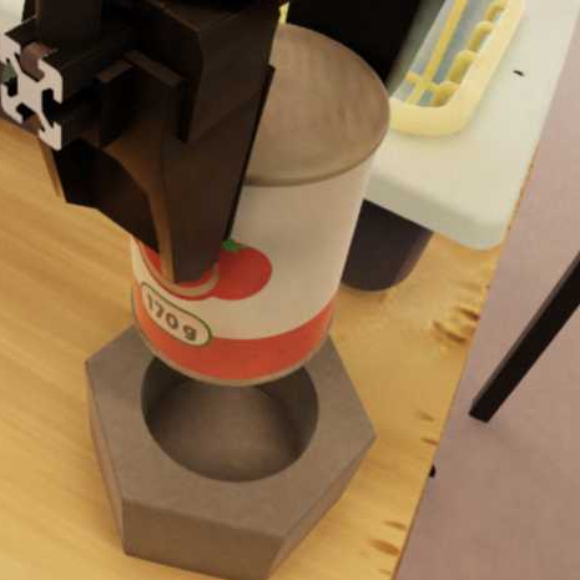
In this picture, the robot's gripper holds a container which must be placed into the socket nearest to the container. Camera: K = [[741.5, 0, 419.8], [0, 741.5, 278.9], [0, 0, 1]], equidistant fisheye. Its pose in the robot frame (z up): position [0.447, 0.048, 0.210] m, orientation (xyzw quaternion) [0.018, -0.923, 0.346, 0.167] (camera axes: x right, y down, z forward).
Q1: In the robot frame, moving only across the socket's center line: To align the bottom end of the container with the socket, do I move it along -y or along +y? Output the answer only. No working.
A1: +y
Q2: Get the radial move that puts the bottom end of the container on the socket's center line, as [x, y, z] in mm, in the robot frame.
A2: [-4.4, 3.5, 0.0]
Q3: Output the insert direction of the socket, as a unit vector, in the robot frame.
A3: [0.00, 0.00, -1.00]
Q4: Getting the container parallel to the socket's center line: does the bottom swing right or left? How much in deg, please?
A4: 4 degrees left
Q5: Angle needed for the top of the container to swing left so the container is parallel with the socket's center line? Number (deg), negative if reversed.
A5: -4
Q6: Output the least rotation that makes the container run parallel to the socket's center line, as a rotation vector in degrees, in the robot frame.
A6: [1, -4, 0]
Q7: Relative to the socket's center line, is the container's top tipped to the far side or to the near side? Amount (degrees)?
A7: 1 degree to the near side
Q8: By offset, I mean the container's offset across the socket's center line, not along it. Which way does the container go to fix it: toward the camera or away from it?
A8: Toward the camera, 3.0 mm.
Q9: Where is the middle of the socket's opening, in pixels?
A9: (230, 399)
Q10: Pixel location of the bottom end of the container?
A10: (232, 299)
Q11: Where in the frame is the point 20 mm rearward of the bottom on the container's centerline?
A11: (239, 239)
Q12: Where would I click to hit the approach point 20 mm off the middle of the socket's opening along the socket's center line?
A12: (240, 357)
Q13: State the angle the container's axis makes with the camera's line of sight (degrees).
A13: 38
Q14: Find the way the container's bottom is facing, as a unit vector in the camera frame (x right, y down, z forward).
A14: [-0.26, 0.63, 0.73]
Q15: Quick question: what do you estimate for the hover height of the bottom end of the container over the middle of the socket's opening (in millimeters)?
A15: 37.0
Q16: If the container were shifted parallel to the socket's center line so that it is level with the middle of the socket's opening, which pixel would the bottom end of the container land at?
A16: (215, 385)
